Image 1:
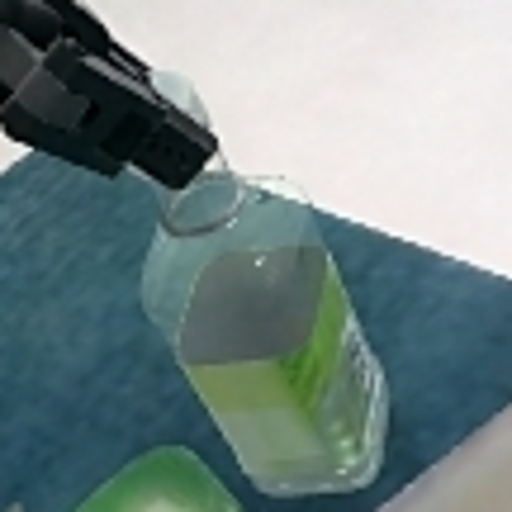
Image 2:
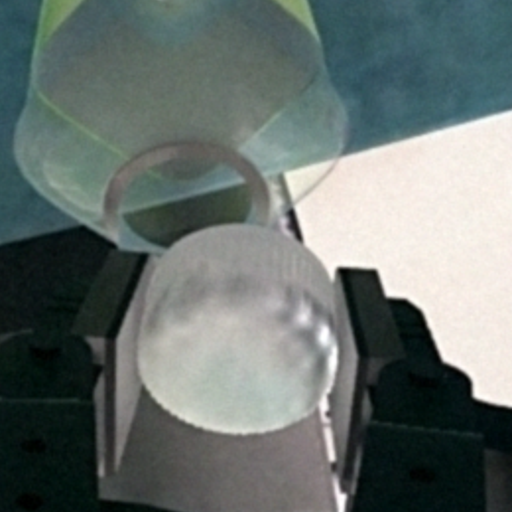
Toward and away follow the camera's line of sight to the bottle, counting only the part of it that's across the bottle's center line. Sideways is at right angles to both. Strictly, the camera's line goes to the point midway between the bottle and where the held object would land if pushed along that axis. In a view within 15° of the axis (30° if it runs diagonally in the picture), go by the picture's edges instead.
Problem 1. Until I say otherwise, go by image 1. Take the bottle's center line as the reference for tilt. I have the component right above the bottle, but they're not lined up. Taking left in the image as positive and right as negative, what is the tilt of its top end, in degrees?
5°

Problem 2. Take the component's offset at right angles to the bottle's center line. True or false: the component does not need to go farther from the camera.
True

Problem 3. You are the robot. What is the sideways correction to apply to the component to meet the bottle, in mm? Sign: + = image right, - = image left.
+1.6 mm

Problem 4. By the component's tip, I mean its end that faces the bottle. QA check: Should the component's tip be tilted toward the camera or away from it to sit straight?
The tip should be tilted 10° toward the camera.

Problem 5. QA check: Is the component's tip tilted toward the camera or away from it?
The tip is tilted 10° away from the camera.
